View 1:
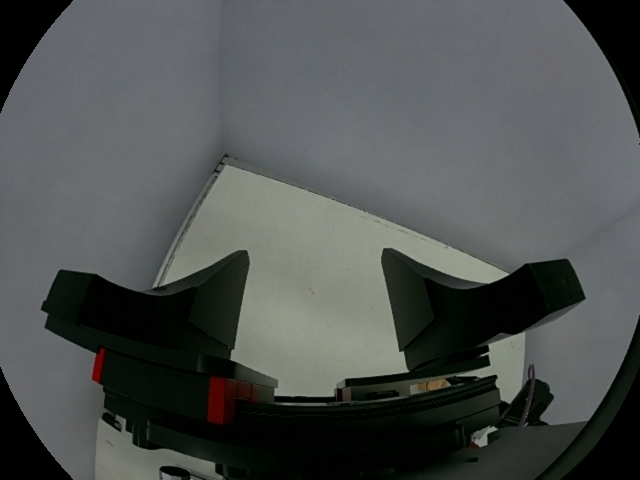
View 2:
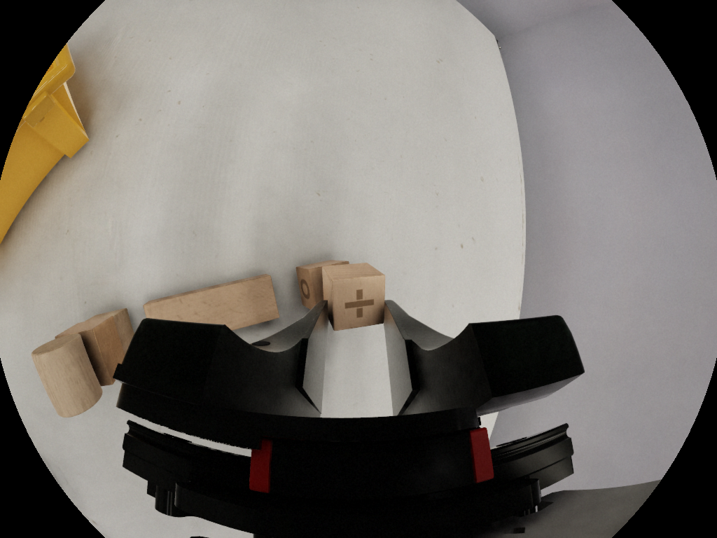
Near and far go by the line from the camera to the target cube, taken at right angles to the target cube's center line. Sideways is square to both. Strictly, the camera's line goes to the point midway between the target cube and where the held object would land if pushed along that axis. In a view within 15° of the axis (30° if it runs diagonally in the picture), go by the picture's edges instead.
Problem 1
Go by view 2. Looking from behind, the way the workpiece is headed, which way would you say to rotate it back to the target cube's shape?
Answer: Counterclockwise.

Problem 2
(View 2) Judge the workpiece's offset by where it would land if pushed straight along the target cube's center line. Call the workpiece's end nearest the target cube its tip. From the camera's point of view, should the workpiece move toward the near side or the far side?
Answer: Toward the near side.

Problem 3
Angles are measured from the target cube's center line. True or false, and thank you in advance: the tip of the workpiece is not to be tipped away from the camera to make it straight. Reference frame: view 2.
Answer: True

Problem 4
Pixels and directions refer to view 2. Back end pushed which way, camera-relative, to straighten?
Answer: Away from the camera.

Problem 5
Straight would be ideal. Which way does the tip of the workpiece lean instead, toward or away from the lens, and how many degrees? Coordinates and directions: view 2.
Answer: Away from the lens, 10°

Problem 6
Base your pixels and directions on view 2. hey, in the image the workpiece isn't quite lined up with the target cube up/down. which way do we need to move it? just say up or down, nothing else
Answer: down

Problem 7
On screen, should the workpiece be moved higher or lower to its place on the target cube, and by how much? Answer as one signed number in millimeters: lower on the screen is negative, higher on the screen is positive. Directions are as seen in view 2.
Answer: -2.4 mm

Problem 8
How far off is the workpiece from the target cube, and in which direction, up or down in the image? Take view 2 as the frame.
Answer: 2.4 mm up

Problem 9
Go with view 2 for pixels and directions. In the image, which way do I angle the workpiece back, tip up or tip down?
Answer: Tip down
